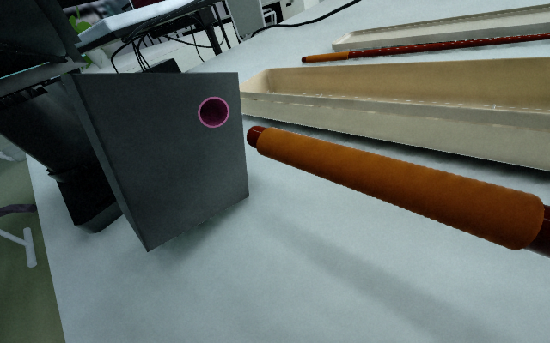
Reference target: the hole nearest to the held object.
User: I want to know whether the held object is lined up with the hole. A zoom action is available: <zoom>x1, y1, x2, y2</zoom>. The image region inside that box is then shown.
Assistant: <zoom>160, 30, 370, 240</zoom>
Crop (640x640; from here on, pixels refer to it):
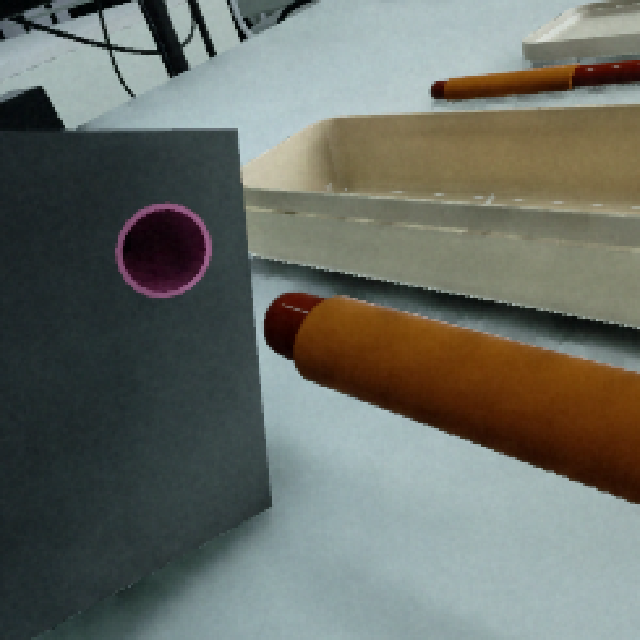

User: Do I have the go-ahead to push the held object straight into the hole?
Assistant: Not yet. Swing the held object's tail end 2° up in the image and 2° closer to the camera, pivoting on its leading end. Move the held object 5 mm up in the image. Then push it straight in.

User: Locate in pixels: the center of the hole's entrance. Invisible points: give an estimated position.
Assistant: (166, 251)

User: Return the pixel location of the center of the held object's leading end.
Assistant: (278, 320)

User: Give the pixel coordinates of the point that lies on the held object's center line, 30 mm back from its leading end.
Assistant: (540, 405)

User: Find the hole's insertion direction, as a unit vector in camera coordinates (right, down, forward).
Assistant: [-0.73, -0.29, 0.61]

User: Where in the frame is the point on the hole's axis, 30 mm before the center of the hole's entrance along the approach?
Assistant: (332, 283)

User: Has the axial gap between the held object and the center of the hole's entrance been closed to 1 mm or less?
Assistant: No

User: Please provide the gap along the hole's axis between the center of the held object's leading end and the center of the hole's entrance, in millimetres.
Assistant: 23 mm

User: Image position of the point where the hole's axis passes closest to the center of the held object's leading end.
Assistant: (287, 274)

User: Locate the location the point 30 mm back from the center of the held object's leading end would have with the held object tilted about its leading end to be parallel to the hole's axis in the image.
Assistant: (538, 389)

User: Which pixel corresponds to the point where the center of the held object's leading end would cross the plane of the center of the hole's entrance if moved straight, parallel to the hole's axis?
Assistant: (160, 289)

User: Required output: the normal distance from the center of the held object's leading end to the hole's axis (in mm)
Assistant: 5 mm
